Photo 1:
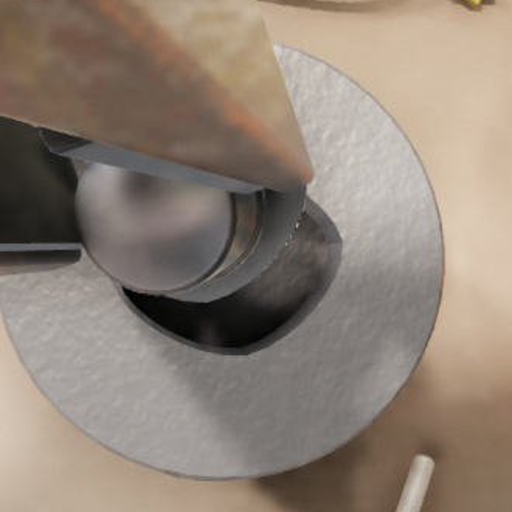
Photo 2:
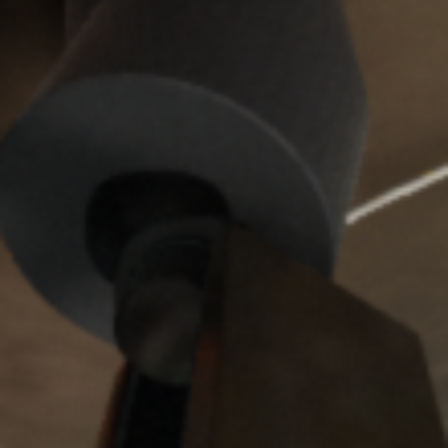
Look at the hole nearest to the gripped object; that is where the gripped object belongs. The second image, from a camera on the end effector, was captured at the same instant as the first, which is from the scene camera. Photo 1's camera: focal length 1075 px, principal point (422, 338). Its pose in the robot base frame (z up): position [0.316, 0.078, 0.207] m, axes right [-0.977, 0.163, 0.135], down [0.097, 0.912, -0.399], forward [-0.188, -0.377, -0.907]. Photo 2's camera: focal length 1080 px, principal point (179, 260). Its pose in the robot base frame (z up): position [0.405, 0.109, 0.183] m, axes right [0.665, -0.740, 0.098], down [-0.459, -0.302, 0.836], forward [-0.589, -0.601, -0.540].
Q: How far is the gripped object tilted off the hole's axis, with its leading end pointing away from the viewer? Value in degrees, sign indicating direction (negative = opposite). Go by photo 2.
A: 17
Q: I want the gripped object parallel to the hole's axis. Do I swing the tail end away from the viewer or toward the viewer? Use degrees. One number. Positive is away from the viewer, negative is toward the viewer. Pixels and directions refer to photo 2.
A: 17
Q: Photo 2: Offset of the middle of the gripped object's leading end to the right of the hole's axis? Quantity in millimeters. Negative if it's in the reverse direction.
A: 7.1
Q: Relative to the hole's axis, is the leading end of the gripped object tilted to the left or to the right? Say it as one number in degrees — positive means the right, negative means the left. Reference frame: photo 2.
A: -1
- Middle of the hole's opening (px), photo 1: (228, 259)
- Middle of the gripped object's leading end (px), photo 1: (191, 203)
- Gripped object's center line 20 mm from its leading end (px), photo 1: (134, 219)
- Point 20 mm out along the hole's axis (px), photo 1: (237, 256)
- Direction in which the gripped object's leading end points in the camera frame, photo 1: [0.04, -0.19, 0.98]
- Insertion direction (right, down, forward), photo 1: [-0.22, -0.06, 0.97]
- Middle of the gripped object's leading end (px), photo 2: (189, 286)
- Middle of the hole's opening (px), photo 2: (156, 234)
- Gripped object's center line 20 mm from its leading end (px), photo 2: (164, 356)
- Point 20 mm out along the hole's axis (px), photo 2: (113, 327)
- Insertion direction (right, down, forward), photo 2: [0.26, -0.62, 0.74]
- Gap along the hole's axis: 8.0 mm
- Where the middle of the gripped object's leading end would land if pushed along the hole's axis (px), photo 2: (204, 250)
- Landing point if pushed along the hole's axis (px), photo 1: (190, 208)
